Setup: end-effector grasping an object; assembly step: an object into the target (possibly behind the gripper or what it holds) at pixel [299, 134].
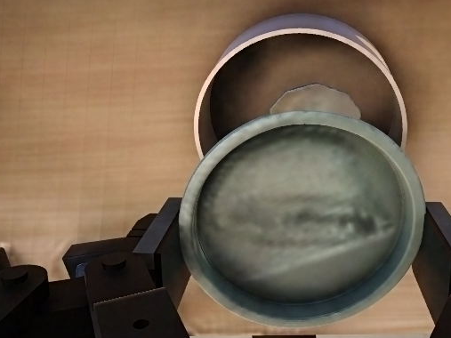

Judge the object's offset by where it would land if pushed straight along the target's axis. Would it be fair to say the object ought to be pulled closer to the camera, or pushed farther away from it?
pulled

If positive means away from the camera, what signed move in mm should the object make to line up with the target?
-18.0 mm

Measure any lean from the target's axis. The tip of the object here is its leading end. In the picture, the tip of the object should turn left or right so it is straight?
right

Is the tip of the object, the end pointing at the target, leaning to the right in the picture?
No

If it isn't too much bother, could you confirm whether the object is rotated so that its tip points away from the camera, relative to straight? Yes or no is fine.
Yes

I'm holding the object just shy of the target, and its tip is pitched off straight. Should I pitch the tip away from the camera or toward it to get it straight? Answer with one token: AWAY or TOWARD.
TOWARD

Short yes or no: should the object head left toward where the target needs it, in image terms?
Yes

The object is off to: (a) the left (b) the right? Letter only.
b

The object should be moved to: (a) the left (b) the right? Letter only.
a
